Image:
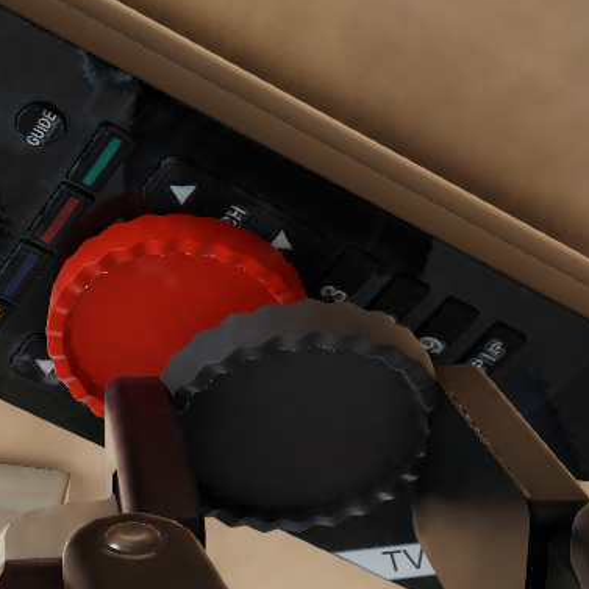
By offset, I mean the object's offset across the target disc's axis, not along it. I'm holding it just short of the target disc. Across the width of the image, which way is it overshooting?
To the right.
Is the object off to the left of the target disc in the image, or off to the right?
It's off to the right.
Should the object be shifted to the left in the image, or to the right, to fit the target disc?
It should be shifted to the left.
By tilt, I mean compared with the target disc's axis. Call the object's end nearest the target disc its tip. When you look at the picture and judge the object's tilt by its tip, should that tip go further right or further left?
The tip should go further right.
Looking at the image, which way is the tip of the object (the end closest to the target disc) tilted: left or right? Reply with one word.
left
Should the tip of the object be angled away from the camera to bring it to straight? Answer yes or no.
yes
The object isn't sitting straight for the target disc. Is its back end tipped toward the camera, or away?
Away
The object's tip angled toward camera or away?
toward
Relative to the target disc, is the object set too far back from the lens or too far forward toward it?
Too far forward toward the lens, 2.5 mm.
